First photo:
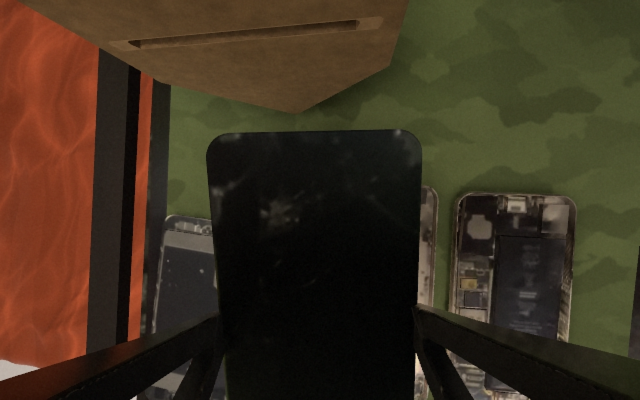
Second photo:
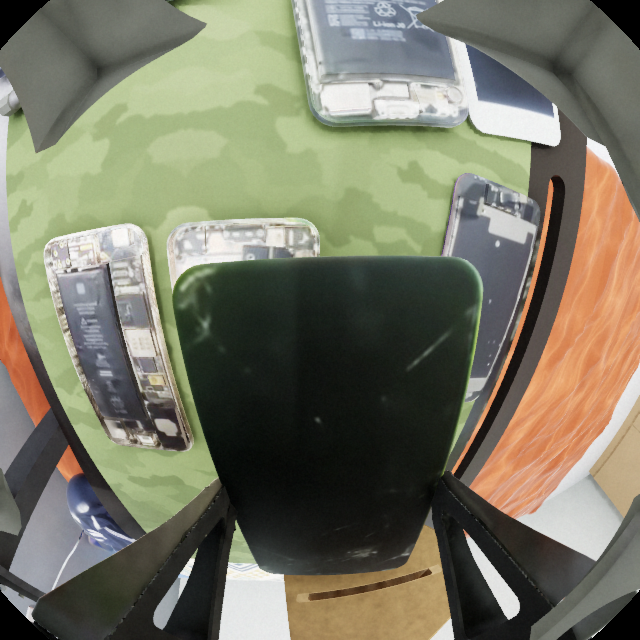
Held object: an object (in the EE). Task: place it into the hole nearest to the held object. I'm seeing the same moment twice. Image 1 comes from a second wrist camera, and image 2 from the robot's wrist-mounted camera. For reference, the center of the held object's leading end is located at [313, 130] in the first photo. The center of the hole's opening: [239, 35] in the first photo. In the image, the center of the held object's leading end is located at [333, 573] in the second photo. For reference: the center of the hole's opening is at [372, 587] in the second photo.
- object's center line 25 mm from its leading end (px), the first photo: [315, 203]
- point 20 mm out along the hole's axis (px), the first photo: [241, 98]
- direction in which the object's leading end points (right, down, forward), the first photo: [-0.02, -0.99, -0.15]
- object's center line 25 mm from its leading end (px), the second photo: [333, 555]
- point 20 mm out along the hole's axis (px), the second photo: [376, 580]
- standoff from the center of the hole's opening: 29.8 mm
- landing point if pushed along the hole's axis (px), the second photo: [332, 584]
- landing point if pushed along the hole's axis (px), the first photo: [312, 41]
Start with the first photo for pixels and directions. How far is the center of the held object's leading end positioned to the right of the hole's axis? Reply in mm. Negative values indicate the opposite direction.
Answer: +23.5
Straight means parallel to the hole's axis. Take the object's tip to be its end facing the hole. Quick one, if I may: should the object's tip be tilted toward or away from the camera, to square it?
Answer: Away
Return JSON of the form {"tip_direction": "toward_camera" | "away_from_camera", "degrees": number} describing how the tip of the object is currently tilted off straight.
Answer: {"tip_direction": "toward_camera", "degrees": 6.4}
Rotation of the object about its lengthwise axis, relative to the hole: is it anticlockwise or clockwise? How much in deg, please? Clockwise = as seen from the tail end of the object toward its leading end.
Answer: 7.2° clockwise
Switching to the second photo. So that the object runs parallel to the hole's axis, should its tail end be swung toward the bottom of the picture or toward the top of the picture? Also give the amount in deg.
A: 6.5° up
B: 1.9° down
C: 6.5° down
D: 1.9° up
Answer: C
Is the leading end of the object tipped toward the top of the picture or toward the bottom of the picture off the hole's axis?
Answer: down
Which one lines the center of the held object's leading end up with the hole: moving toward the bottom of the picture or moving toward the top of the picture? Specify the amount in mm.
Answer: 3.8 mm down
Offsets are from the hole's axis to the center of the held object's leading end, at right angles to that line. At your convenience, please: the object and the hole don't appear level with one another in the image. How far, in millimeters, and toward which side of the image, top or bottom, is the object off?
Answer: Toward the top, 3.8 mm
